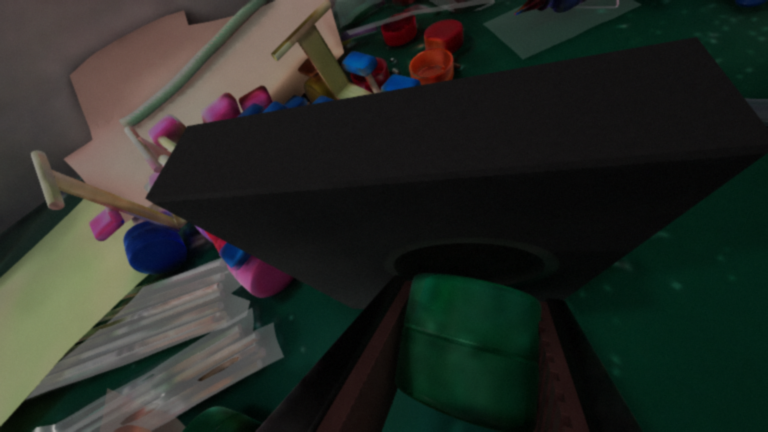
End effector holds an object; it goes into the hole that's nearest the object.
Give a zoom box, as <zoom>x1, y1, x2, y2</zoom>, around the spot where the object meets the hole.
<zoom>370, 152, 650, 432</zoom>
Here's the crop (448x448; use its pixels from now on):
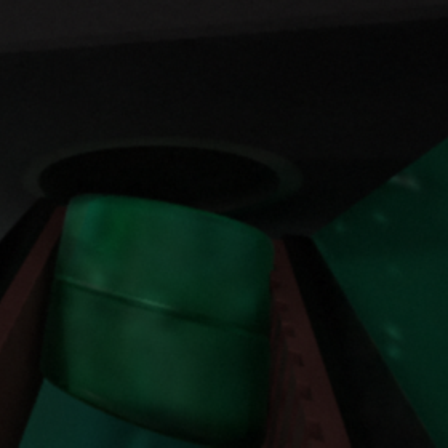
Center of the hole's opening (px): [150, 189]
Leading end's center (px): [164, 218]
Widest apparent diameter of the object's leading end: 208 px
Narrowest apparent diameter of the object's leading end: 31 px
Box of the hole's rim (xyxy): [38, 145, 280, 217]
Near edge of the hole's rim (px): [146, 144]
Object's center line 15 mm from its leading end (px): [151, 315]
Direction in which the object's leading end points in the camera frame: [0.24, -0.91, 0.33]
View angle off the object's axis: 81 degrees
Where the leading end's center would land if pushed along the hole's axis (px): [162, 193]
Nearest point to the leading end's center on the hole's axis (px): [151, 213]
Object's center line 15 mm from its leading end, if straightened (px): [170, 319]
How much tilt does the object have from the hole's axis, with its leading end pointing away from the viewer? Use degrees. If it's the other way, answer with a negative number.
-5
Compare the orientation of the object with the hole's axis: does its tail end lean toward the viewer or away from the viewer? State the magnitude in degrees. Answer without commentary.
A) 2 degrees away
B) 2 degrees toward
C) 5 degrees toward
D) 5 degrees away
D
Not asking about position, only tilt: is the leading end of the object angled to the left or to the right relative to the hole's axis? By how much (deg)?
11 degrees right
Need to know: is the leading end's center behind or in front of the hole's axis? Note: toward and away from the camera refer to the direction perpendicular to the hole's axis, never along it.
Behind
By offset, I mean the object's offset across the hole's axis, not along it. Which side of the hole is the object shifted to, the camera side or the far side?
The far side, 2.6 mm.
